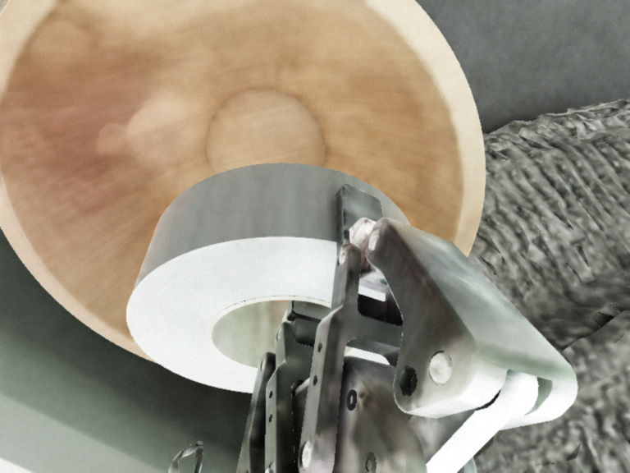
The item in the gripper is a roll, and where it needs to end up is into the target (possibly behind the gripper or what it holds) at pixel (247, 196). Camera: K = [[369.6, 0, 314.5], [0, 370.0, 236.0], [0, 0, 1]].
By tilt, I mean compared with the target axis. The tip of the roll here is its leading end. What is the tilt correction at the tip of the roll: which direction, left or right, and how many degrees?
Right, 7°

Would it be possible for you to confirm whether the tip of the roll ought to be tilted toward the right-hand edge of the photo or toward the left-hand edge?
It ought to be tilted toward the right-hand edge.

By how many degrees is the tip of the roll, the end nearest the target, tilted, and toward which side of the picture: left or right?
7° to the left

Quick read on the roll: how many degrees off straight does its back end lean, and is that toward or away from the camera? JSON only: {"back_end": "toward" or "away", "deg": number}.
{"back_end": "away", "deg": 14}

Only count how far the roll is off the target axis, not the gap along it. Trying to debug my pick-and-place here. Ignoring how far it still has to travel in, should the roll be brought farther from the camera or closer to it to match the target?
Closer

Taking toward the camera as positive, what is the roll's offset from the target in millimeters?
-6.9 mm

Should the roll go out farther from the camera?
No

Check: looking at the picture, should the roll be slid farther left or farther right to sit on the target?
Farther left

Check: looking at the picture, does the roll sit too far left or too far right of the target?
Too far right
